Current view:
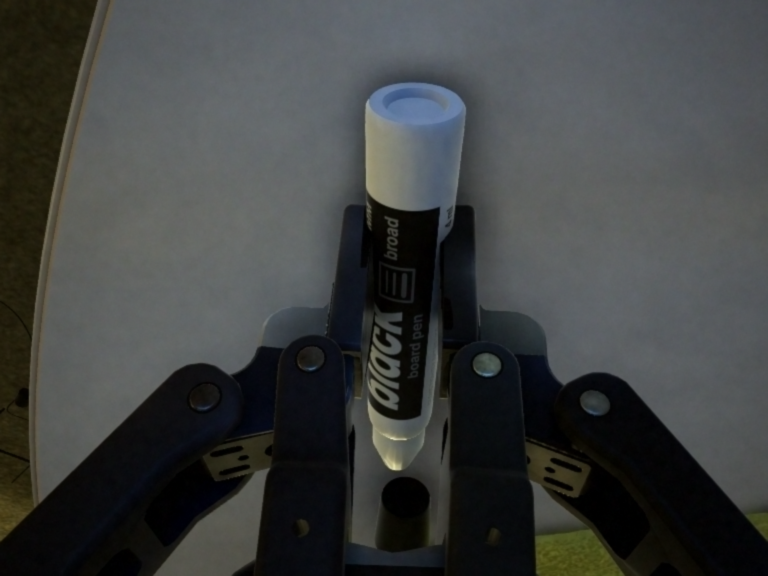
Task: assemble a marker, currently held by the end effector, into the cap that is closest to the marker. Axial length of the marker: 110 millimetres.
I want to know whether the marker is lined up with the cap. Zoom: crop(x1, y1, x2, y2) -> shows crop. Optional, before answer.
crop(300, 340, 520, 560)
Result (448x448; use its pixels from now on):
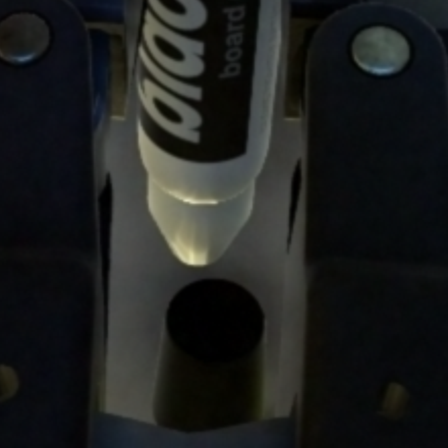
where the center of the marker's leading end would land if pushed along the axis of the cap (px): (192, 321)

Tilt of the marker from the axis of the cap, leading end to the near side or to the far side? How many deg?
far side, 2 degrees
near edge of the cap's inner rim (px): (212, 363)
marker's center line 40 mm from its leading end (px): (208, 48)

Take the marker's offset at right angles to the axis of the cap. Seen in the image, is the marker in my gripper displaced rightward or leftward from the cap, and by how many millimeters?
Leftward, 3 mm
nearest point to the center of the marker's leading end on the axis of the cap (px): (222, 240)
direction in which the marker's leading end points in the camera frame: [-0.02, 0.76, 0.65]
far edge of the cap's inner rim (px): (217, 279)
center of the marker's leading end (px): (198, 241)
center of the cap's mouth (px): (215, 320)
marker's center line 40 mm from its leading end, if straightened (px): (212, 38)
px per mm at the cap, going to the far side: 5.7
